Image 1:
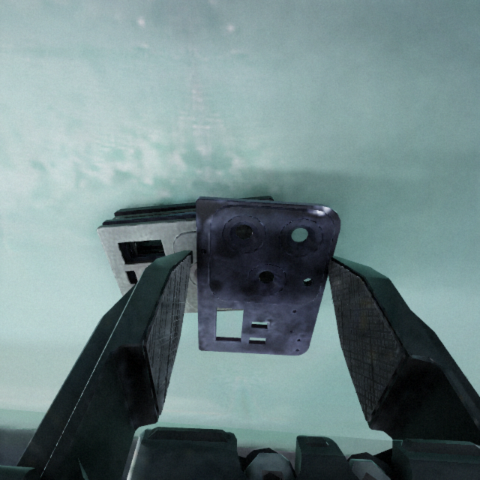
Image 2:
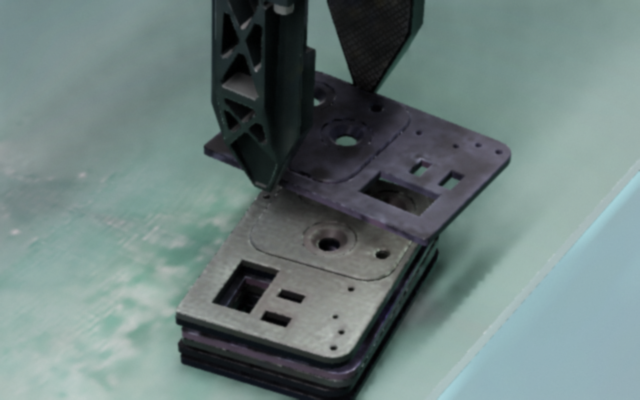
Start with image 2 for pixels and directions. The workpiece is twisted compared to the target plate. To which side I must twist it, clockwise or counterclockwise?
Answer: Counterclockwise
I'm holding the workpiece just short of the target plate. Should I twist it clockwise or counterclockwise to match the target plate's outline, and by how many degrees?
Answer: Counterclockwise, 10 degrees.
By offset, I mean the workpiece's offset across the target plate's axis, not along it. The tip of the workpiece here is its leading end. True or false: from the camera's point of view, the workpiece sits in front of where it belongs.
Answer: False
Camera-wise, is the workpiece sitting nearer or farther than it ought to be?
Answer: farther
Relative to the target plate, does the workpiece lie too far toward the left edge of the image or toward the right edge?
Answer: It lies too far toward the right edge.
